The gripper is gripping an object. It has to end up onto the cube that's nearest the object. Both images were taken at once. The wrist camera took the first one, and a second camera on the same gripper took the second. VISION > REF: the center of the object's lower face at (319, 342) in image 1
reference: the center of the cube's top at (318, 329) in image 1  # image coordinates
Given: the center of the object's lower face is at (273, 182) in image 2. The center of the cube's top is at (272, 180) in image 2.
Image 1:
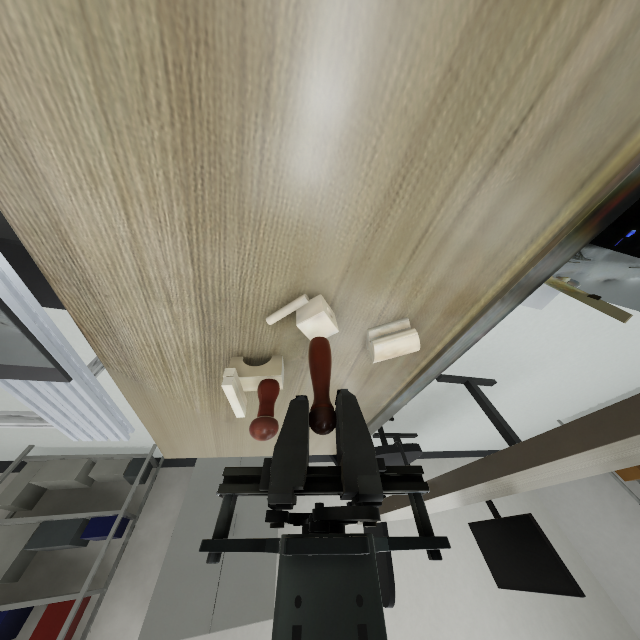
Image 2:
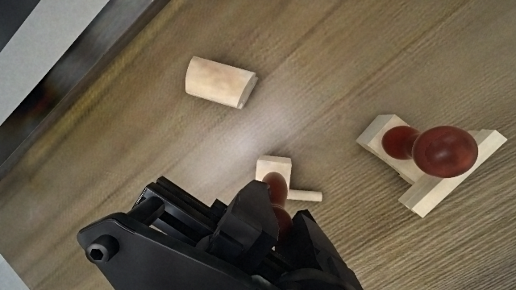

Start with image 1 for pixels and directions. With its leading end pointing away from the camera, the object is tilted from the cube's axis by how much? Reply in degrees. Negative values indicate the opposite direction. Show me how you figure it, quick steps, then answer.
If it were straight, the object would be seen about 47° from end-on
It's seen about 48° from end-on
Its back end leans 48 - 47 = 1° away from the camera, so its leading end points toward the camera
So: -1
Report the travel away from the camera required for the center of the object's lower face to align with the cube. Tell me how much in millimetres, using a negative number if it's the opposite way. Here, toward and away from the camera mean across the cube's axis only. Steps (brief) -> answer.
Image 1: leading end at (319, 342), cube at (318, 329)
Image 2: leading end at (273, 182), cube at (272, 180)
Let g be the gap along the axis, d the offset away from image 1's camera, and s the offset to the right in image 1
s ≈ -0.6 mm
In image 1 it looks 11.8 mm out along the axis: 0.68 g + 0.73 d = 11.8
In image 2 it looks 1.5 mm out along the axis: 0.3 g - 0.91 d - 0.29 s = 1.5
Solving: g = 14.0 mm, d = 3.1 mm
So: -3.1
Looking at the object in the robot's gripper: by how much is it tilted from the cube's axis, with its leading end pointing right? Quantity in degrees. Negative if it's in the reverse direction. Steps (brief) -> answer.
Leading end at (319, 342)
50 mm back along its center line: (321, 398)
If it were straight, that would be at (326, 397)
The difference has a component of 4.5 px left
At about 1.49 px/mm, that's 4.5 / 1.49 = 3.0 mm
Its back end leans asin(3.0 / 50) = 3° that way, so its leading end points right
So: 3
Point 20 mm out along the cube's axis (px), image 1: (320, 345)
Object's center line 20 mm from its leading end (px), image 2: (273, 192)
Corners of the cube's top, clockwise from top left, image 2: (256, 160), (291, 164), (288, 199), (253, 195)
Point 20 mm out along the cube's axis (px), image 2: (270, 187)
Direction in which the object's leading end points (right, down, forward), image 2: [0.07, -0.15, 0.99]
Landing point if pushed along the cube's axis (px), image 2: (274, 177)
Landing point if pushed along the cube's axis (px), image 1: (317, 331)
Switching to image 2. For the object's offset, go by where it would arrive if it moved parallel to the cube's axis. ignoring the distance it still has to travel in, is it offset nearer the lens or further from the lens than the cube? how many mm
nearer the lens, 2.8 mm
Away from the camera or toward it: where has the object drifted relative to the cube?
Toward it
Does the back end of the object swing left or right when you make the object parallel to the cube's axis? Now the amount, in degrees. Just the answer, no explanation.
4° left
